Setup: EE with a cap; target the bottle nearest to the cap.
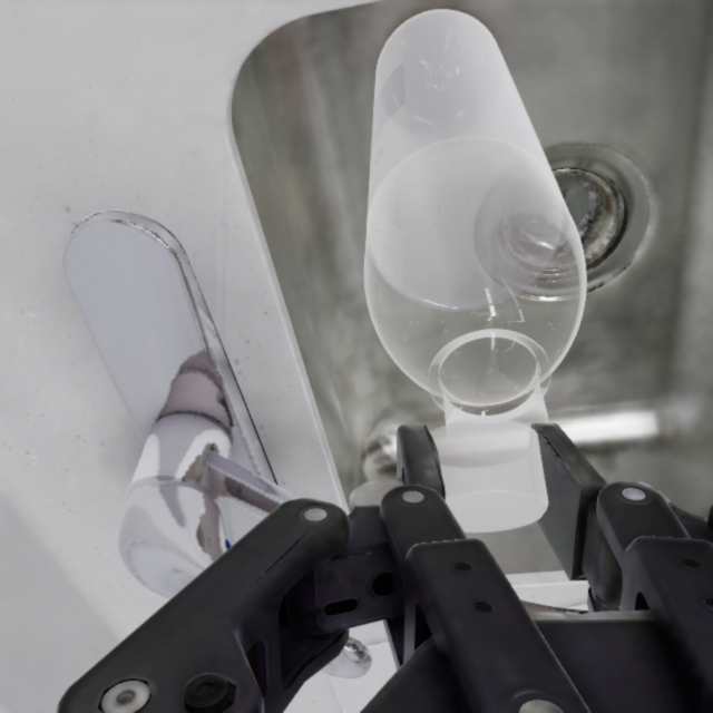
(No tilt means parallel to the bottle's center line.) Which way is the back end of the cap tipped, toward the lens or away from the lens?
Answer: Away from the lens
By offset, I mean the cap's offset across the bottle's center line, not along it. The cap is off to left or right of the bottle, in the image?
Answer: Left
